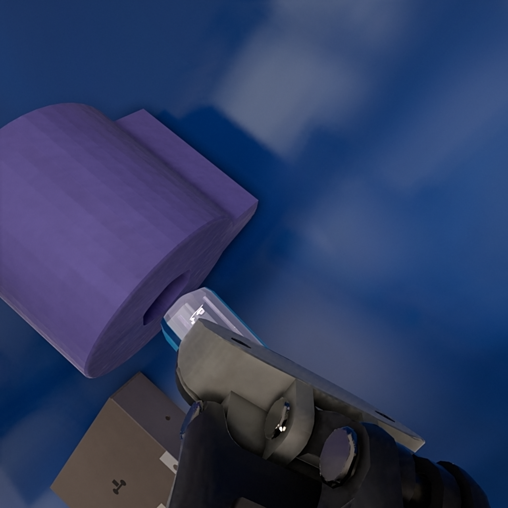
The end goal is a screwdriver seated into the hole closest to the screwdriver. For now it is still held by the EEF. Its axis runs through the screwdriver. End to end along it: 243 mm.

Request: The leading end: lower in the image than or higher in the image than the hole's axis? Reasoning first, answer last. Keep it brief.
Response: Leading end at [181, 306], hole at [167, 297]
Gap along the axis ≈ 5.4 mm
Pushed straight in, it lands at [170, 296]
Its miss has a component of 2.6 px up in the image
Scale that way ≈ 2.93 px/mm
Offset = 2.6 / 2.93 = 0.9 mm
=> Higher
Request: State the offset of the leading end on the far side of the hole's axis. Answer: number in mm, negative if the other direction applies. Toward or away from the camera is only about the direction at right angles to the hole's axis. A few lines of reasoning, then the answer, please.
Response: Leading end at [181, 306], hole at [167, 297]
Gap along the axis ≈ 5.4 mm
Pushed straight in, it lands at [170, 296]
Its miss has a component of 1.0 px farther from the camera
Scale that way ≈ 0.61 px/mm
Offset = 1.0 / 0.61 = 1.6 mm
=> 1.6
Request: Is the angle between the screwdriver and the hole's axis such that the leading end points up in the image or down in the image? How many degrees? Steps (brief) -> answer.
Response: Leading end at [181, 306]
10 mm back along its center line: [200, 326]
If it were straight, that would be at [203, 324]
The difference has a component of 3.3 px down in the image
At about 2.98 px/mm, that's 3.3 / 2.98 = 1.1 mm
Its back end leans asin(1.1 / 10) = 6° that way, so its leading end points up in the image
=> Up, 6°
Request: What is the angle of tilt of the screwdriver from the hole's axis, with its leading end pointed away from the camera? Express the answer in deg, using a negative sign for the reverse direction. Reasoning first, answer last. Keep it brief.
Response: If it were straight, the screwdriver would be seen about 80° from end-on
It's seen about 68° from end-on
Its back end leans 80 - 68 = 12° closer to the camera, so its leading end points farther from the camera
=> 12
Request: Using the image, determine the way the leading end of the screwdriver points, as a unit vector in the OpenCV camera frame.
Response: [-0.68, -0.64, 0.35]
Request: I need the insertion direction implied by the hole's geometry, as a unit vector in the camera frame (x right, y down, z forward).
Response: [-0.77, -0.63, 0.13]
